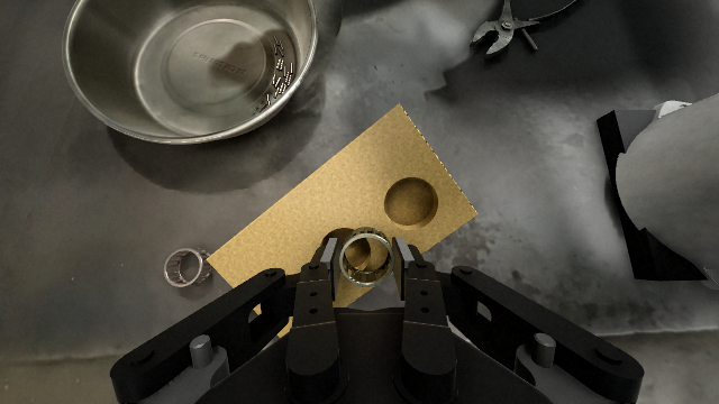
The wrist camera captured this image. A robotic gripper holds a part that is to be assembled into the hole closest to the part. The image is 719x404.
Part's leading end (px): (366, 250)
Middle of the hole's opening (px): (345, 252)
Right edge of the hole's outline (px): (370, 254)
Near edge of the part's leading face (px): (368, 226)
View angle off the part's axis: 19°
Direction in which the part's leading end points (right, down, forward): [0.02, -0.14, 0.99]
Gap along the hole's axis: 1.8 mm
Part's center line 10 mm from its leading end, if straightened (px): (366, 257)
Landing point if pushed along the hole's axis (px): (366, 249)
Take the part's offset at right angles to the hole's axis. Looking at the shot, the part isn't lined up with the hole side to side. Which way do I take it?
Left
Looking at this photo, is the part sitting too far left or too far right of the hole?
It's sitting too far right.
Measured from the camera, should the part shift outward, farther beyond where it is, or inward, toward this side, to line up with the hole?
Outward
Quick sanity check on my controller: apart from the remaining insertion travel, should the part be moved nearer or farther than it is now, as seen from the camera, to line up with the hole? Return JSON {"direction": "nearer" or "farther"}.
{"direction": "farther"}
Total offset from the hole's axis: 14.7 mm
